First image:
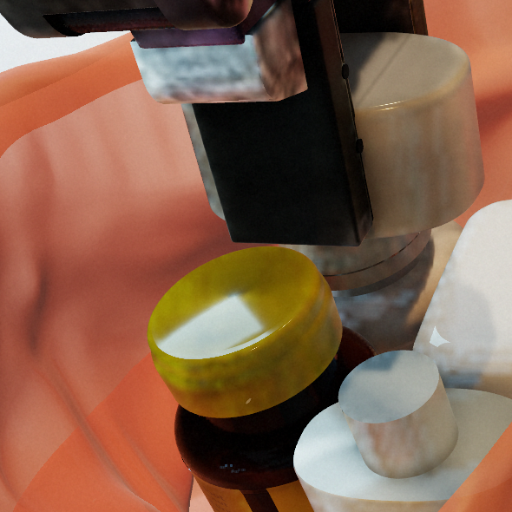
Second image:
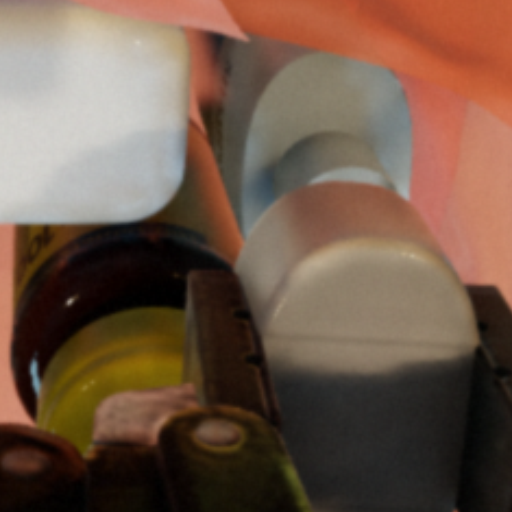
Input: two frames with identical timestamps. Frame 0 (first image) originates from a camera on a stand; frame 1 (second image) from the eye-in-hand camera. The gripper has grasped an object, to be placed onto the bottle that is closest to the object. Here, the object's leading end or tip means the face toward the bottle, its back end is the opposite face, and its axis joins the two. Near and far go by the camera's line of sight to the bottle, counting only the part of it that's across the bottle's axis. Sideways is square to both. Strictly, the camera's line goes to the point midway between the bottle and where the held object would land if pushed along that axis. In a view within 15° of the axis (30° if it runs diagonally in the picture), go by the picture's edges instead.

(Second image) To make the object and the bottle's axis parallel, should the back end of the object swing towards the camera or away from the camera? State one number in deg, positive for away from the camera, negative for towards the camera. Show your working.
Leading end at (329, 346)
20 mm back along its center line: (358, 423)
If it were straight, that would be at (365, 440)
The difference has a component of 17.8 px towards the camera
At about 7.12 px/mm, that's 17.8 / 7.12 = 2.5 mm
Its back end leans asin(2.5 / 20) = 7° that way, so its leading end points away from the camera
Answer: +7
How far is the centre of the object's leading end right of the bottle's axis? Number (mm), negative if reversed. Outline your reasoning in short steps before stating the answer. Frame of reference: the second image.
Leading end at (329, 346), bottle at (346, 220)
Gap along the axis ≈ 34.3 mm
Pushed straight on, it lands at (282, 224)
Its miss has a component of 60.6 px left
Scale that way ≈ 6.54 px/mm
Offset = 60.6 / 6.54 = 9.3 mm
Answer: -9.3
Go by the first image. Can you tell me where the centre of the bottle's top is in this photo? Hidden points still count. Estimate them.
(387, 385)
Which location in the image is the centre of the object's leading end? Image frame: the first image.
(342, 188)
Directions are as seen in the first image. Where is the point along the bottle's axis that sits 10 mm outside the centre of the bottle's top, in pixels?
(371, 342)
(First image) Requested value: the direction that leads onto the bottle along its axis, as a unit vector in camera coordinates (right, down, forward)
[0.32, 0.73, 0.60]
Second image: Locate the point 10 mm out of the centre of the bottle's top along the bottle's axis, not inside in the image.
(361, 251)
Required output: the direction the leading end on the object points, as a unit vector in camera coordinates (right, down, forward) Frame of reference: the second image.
[0.02, -0.26, 0.96]
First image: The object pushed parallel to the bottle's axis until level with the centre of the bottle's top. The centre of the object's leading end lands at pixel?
(400, 346)
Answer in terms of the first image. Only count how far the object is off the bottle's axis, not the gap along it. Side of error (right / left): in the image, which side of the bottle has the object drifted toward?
Right
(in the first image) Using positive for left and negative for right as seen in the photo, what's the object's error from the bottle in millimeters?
-4.5 mm
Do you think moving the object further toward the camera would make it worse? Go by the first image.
No
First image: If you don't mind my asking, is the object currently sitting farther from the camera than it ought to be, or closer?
farther
